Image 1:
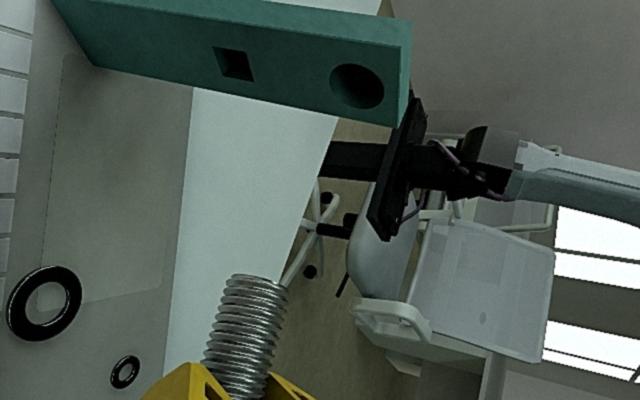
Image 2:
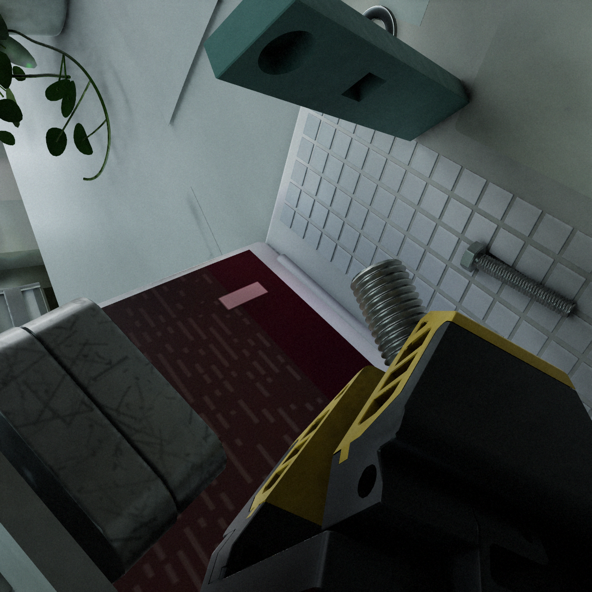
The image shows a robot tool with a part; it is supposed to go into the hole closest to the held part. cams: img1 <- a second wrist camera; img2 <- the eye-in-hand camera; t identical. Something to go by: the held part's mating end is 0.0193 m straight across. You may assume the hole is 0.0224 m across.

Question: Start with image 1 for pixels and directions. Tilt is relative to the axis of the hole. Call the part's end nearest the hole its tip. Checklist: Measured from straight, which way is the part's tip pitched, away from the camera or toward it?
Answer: The tip is pitched 5° toward the camera.

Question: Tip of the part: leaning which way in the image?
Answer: Left

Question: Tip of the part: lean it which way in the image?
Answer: Right

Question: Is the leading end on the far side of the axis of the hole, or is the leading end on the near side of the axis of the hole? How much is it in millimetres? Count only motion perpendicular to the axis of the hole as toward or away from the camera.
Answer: Far side, 1 mm

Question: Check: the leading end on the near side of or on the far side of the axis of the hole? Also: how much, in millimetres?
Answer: Far side, 1 mm
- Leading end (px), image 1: (261, 283)
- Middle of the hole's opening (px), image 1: (356, 87)
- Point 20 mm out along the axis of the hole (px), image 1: (338, 124)
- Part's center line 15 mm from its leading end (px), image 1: (246, 334)
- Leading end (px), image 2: (374, 272)
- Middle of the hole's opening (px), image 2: (287, 53)
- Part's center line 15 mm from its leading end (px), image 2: (393, 311)
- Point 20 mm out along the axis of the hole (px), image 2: (306, 102)
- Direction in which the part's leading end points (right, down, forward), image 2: [-0.35, -0.88, 0.32]
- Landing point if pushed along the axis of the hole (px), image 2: (288, 52)
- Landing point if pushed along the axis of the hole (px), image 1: (356, 88)
